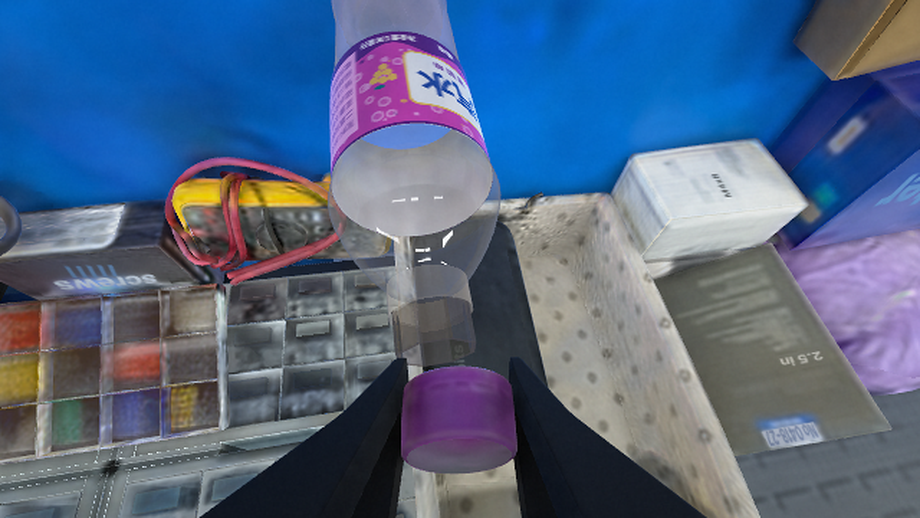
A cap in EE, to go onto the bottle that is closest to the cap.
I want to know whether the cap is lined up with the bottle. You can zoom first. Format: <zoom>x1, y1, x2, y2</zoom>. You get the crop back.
<zoom>340, 330, 520, 510</zoom>
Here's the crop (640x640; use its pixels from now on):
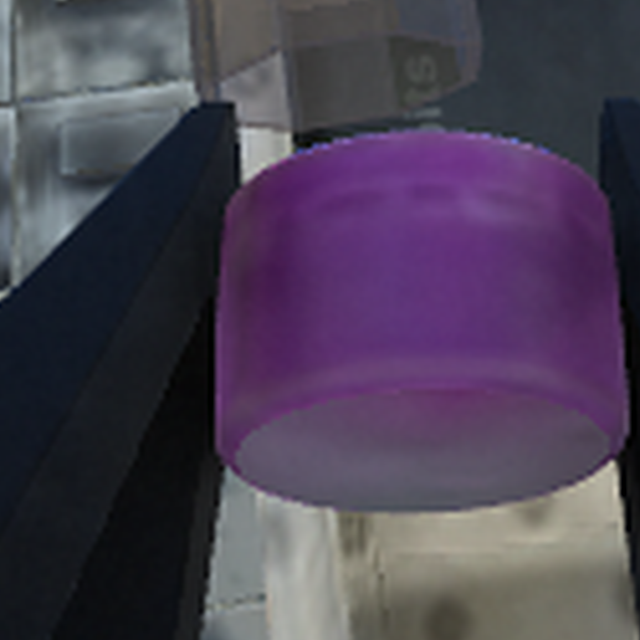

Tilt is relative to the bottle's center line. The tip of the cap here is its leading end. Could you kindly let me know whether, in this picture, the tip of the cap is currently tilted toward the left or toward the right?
The tip is tilted toward the right.

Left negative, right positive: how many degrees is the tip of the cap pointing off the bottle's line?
7°

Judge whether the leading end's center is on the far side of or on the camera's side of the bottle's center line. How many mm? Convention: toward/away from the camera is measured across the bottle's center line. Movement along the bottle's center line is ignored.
Far side, 0.4 mm

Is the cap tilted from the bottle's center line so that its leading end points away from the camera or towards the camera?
Away

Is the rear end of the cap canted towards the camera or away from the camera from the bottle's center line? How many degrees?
Towards, 13 degrees
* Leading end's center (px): (416, 224)
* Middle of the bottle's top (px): (341, 84)
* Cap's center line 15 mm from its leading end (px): (422, 427)
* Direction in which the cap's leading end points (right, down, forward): [-0.03, -0.72, 0.69]
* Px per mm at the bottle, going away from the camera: 3.8
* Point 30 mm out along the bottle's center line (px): (397, 492)
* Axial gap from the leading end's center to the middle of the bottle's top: 11.9 mm
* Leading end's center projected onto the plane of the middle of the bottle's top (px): (393, 77)
